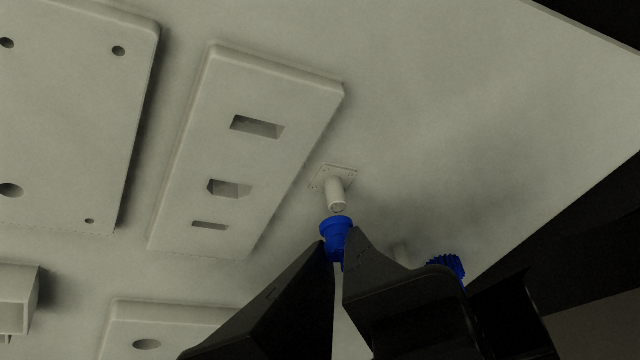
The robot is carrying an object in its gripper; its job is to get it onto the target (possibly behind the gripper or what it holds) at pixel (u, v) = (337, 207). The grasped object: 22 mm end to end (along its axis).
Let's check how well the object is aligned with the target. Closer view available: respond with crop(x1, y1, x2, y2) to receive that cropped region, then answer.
crop(280, 190, 380, 290)
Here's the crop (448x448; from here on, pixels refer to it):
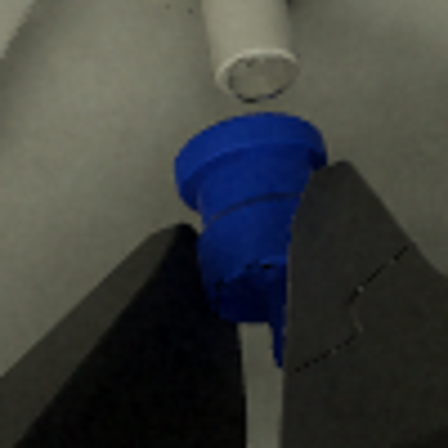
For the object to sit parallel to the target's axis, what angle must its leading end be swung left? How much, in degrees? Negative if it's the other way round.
-2
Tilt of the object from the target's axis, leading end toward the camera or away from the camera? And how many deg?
5° toward
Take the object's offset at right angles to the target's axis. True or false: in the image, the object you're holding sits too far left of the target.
True
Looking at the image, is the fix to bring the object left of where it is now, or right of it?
The fix is to bring it right.
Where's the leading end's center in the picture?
(247,151)
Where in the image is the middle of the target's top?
(258,77)
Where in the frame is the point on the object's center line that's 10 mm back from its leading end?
(268,244)
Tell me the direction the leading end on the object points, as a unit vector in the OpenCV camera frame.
[-0.18, -0.80, 0.57]
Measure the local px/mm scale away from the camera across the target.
6.1
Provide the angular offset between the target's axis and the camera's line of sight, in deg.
53
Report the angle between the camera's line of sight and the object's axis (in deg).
61
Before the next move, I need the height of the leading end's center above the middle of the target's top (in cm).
0.8
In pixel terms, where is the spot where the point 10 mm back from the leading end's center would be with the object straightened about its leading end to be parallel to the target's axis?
(264,240)
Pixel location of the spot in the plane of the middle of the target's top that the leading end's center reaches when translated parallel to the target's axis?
(234,84)
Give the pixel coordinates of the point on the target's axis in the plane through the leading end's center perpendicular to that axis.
(272,144)
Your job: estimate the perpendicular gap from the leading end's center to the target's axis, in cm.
0.2
